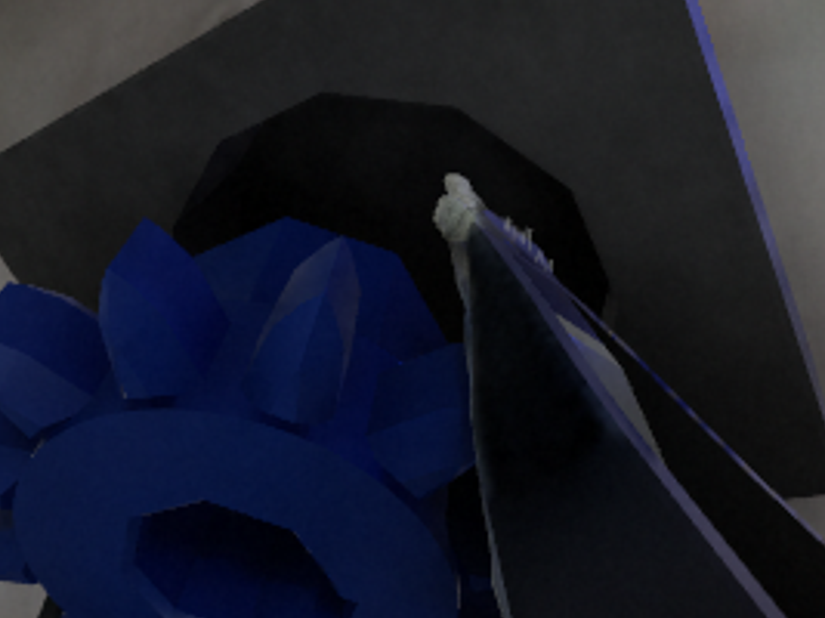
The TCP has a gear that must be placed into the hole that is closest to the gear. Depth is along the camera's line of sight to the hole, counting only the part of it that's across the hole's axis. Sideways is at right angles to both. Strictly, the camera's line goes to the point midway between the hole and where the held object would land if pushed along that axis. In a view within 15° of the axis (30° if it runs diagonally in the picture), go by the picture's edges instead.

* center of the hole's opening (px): (373, 314)
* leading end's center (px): (306, 337)
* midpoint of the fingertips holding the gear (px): (285, 410)
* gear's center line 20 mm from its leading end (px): (258, 481)
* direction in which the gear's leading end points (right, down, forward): [0.23, -0.59, 0.78]
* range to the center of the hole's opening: 8.5 cm
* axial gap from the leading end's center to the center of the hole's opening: 4 mm
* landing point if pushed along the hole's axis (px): (319, 316)

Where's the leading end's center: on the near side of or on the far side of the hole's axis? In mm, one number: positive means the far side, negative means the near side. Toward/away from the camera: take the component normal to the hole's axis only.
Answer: +4

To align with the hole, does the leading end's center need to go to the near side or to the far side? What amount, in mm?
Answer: 4 mm to the near side

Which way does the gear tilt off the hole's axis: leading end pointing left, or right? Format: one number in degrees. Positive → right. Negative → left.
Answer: -8.3
